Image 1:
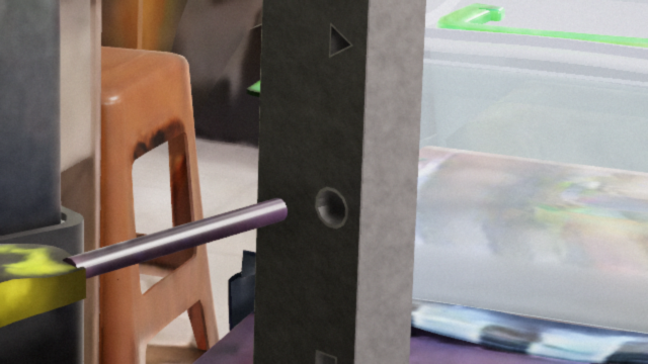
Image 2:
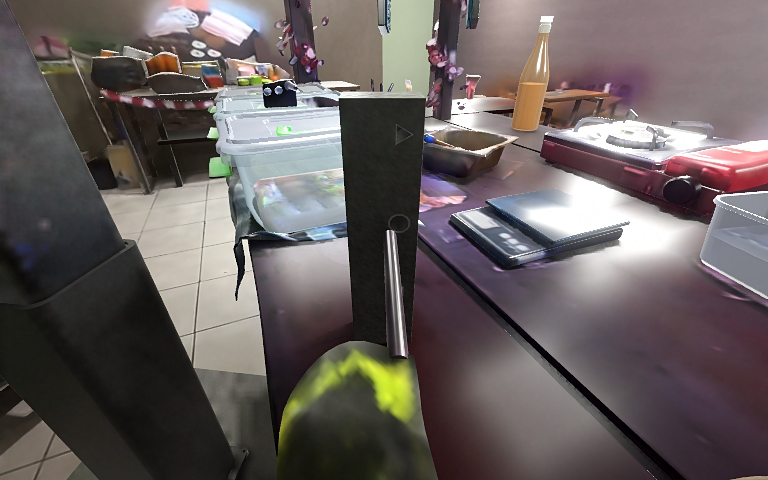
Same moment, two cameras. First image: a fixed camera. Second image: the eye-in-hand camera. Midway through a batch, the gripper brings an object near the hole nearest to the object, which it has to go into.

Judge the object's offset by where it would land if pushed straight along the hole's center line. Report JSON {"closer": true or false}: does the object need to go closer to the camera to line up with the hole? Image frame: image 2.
{"closer": false}
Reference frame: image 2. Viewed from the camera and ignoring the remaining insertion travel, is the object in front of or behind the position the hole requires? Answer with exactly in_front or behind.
in_front
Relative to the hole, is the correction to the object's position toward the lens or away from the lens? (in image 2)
Away from the lens
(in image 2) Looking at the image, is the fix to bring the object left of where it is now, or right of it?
The fix is to bring it right.
